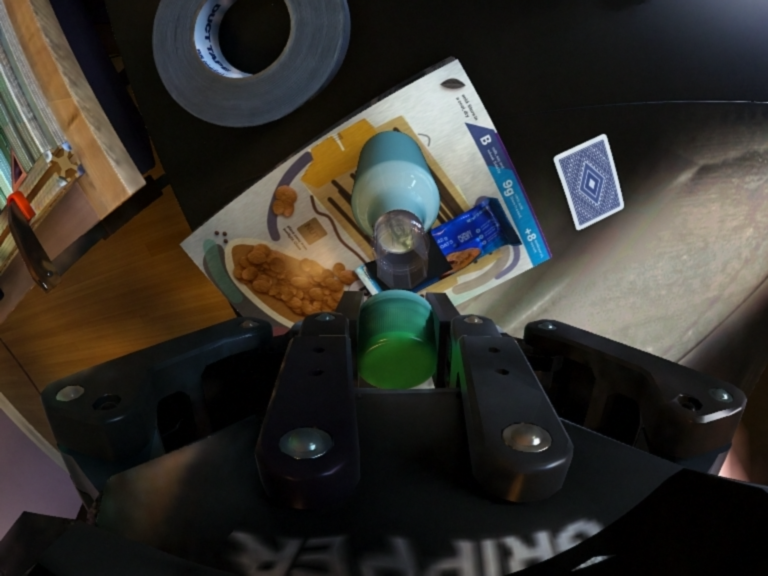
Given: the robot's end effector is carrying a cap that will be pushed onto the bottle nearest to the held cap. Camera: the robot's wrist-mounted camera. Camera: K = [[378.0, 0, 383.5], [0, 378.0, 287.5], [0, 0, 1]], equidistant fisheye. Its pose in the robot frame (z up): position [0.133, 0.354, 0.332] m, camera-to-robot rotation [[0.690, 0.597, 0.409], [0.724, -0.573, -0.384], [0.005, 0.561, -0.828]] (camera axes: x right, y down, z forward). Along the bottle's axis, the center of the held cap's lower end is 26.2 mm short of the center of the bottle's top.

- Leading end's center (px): [395, 319]
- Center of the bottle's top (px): [402, 267]

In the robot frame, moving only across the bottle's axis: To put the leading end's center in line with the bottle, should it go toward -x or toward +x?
-x
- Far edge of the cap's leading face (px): [397, 347]

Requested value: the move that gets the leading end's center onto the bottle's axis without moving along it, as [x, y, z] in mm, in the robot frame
[-0.7, 5.2, 0.0]
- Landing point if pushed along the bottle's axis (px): [393, 277]
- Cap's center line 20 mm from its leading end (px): [396, 365]
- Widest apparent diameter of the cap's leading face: 78 px
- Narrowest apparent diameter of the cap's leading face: 58 px
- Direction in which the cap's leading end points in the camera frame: [0.00, -0.60, 0.80]
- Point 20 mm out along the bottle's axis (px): [405, 298]

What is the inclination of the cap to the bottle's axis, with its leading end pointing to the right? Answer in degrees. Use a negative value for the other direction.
1
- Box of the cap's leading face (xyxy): [356, 288, 434, 347]

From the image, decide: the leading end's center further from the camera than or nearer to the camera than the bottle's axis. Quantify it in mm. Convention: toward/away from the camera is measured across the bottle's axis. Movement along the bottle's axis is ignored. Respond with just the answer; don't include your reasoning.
Further, 3.9 mm

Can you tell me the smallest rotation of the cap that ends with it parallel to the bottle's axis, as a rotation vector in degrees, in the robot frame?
[-2, -1, 0]
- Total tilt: 3°
